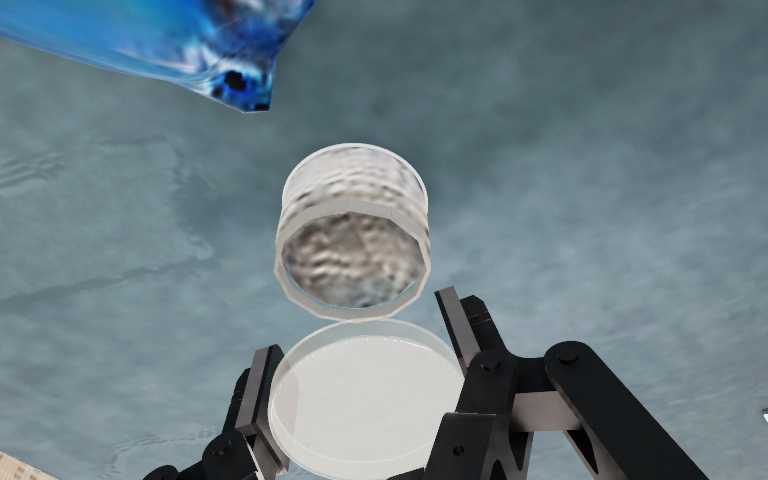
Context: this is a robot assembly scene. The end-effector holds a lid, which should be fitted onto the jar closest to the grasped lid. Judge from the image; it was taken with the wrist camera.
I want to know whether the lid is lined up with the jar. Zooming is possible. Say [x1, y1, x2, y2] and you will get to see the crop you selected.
[70, 60, 490, 480]
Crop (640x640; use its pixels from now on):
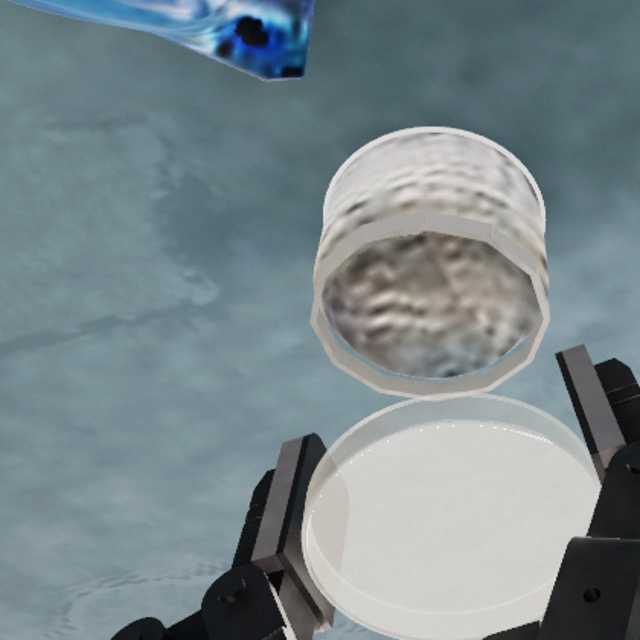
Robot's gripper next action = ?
Tilt the lid's tail end 3 degrees to the left and 11 degrees further from the camera, pivoting on its leading end. Move the lid 6.4 mm to the left and 17.3 mm nearer to the camera. Then guide it straight on.
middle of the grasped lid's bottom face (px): (455, 512)
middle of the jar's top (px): (430, 320)
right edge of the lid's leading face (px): (601, 509)
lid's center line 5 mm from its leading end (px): (456, 531)
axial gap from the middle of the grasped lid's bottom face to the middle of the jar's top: 36.9 mm
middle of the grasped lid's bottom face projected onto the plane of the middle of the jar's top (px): (457, 376)
